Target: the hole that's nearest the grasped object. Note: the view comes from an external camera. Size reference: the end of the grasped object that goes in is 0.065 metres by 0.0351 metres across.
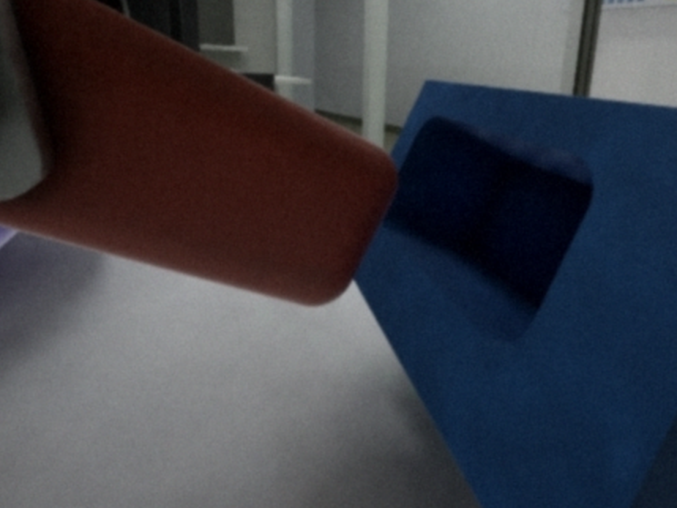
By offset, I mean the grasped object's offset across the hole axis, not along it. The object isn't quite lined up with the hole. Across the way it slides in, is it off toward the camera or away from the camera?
away
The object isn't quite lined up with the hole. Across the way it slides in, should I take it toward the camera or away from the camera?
toward
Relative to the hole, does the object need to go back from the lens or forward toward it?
Forward toward the lens, 21.1 mm.
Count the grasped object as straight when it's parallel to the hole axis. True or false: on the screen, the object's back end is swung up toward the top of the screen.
True
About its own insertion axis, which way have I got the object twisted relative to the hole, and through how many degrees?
Counterclockwise, through 2 degrees.
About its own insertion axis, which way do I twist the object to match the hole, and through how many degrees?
Clockwise, through 2 degrees.
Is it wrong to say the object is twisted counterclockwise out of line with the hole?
No
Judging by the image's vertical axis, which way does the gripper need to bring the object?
Up
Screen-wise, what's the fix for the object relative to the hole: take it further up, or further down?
Take it further up on the screen.
